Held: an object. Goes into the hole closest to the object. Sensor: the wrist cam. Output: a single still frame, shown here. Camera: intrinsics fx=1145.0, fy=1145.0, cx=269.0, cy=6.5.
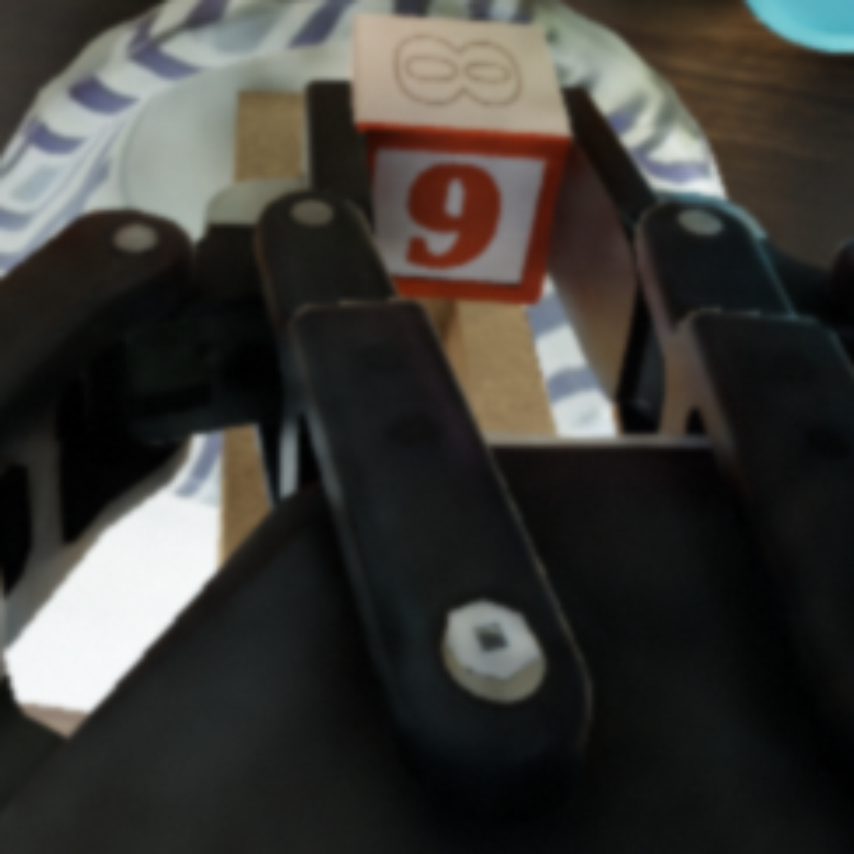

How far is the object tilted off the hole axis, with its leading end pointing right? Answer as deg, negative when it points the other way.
1
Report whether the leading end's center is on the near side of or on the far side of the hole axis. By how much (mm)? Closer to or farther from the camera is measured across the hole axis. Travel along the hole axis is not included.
Far side, 2 mm
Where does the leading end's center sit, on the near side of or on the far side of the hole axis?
Far side
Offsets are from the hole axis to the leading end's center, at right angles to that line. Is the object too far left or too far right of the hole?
right
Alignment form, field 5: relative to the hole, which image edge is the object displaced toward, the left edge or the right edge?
Right edge
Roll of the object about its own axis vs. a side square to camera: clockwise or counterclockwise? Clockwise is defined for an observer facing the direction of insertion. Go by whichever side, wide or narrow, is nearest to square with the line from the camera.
Counterclockwise
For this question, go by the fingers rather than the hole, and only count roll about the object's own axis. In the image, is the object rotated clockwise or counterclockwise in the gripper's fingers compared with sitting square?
clockwise
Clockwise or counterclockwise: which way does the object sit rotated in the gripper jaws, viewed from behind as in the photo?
Clockwise
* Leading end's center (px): (432, 229)
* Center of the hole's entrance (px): (377, 361)
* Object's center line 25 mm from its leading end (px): (452, 94)
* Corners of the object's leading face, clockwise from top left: (338, 162), (514, 174), (541, 306), (337, 292)
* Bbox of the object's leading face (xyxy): [337, 162, 541, 306]
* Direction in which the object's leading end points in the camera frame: [-0.04, 0.86, 0.51]
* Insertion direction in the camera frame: [-0.06, 0.86, 0.51]
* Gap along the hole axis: 28 mm
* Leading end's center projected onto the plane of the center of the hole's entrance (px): (409, 357)
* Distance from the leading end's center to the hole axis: 6 mm
